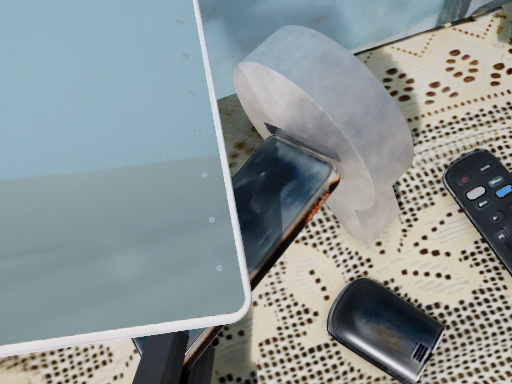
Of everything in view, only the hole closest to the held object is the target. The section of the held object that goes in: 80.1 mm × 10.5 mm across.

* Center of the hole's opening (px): [299, 140]
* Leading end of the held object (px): [306, 150]
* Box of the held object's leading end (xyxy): [276, 133, 341, 170]
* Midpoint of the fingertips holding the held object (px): [181, 345]
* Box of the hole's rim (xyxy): [264, 123, 340, 160]
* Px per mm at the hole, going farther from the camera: 0.5
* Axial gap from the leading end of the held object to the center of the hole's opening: 0.36 cm
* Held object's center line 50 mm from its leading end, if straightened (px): [251, 203]
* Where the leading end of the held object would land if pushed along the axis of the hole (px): [310, 146]
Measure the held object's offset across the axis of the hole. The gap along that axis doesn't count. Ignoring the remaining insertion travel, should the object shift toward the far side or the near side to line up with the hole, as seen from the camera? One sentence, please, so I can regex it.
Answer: It should shift toward the far side.
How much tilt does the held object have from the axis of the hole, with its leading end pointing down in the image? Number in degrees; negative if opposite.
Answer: -7
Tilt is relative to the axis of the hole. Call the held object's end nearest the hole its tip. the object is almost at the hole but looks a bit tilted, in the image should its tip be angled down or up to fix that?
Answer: its tip should be angled down.
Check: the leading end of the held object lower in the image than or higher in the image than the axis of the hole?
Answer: Lower
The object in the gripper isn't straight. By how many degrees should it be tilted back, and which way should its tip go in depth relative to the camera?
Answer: 10°, tip away from the camera
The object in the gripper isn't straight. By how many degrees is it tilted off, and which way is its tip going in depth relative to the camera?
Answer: 10°, tip toward the camera
